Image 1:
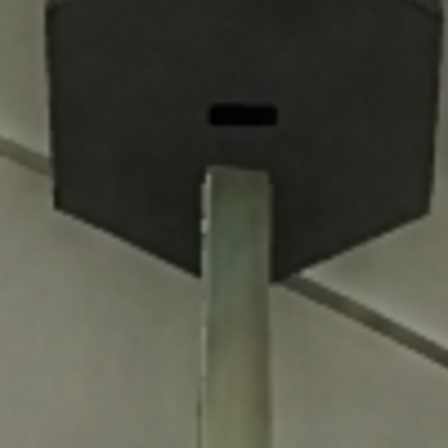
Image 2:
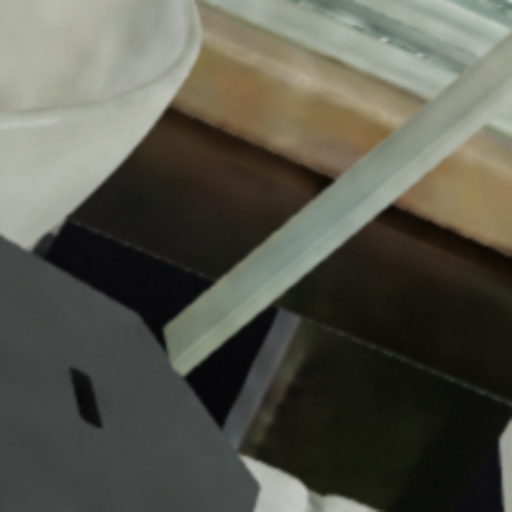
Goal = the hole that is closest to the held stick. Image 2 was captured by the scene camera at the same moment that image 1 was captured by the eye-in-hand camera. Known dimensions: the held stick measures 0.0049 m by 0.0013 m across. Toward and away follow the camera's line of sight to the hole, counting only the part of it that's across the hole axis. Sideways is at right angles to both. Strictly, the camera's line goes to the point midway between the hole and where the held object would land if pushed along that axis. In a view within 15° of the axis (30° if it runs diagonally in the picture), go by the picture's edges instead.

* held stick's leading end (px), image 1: (237, 175)
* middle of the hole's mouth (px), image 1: (242, 115)
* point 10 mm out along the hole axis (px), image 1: (240, 168)
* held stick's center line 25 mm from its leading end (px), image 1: (235, 365)
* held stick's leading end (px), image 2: (173, 351)
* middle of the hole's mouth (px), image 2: (85, 396)
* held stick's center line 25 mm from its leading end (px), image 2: (463, 106)
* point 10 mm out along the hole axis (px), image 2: (181, 300)
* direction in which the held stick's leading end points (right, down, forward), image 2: [-0.74, 0.62, 0.26]
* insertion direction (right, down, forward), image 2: [-0.68, 0.66, 0.33]
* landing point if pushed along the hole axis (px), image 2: (111, 412)
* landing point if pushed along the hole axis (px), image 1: (238, 140)
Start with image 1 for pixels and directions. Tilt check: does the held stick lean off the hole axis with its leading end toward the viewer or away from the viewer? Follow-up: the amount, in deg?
toward, 6°
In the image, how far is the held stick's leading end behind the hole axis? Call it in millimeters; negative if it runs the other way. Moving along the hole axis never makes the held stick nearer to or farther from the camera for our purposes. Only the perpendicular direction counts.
2
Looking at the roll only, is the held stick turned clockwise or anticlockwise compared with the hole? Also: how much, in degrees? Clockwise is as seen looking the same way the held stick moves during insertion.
clockwise, 8°
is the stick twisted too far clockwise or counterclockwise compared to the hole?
clockwise
